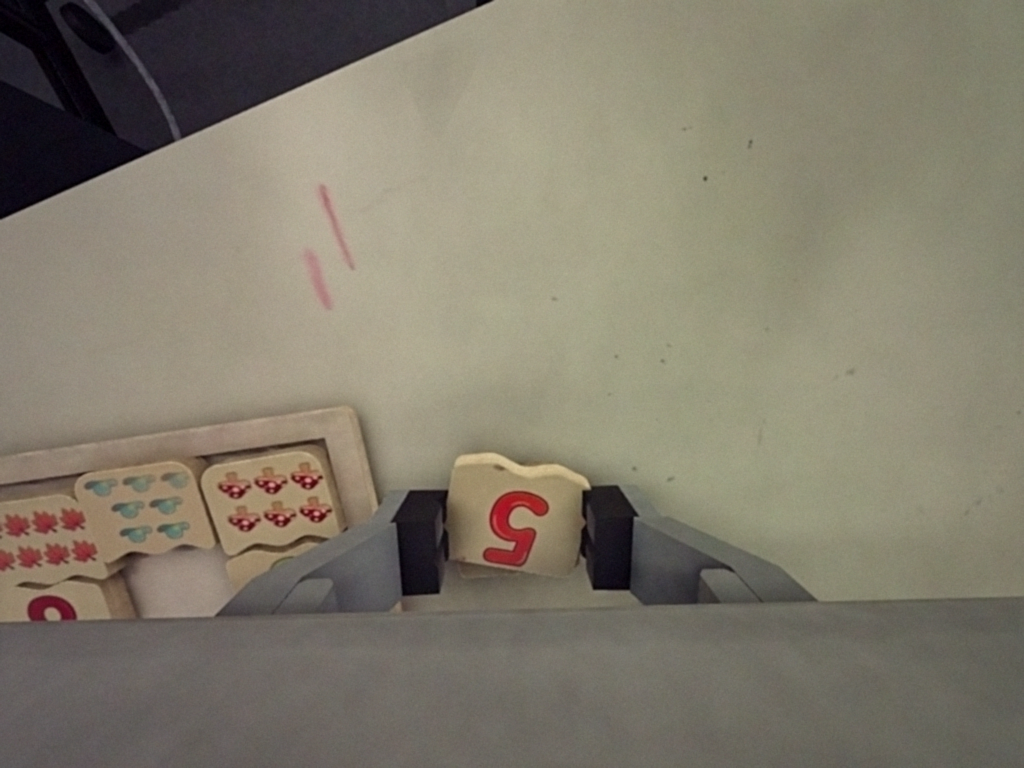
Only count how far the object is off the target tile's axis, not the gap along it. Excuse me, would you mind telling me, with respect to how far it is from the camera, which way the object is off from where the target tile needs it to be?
Too near the camera
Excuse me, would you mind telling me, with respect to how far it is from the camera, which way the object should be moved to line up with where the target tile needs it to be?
Farther from the camera
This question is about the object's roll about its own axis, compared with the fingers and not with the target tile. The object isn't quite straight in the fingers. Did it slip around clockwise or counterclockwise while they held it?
It slipped around clockwise, 12.2 degrees.
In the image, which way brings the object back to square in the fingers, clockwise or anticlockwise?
anticlockwise
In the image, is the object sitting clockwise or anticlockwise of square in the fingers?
clockwise
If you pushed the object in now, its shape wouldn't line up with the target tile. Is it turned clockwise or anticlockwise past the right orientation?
It's turned clockwise past it.
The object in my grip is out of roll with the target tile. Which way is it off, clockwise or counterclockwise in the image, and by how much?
Clockwise, by 16.8°.
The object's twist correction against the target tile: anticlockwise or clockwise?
The twist correction is anticlockwise.
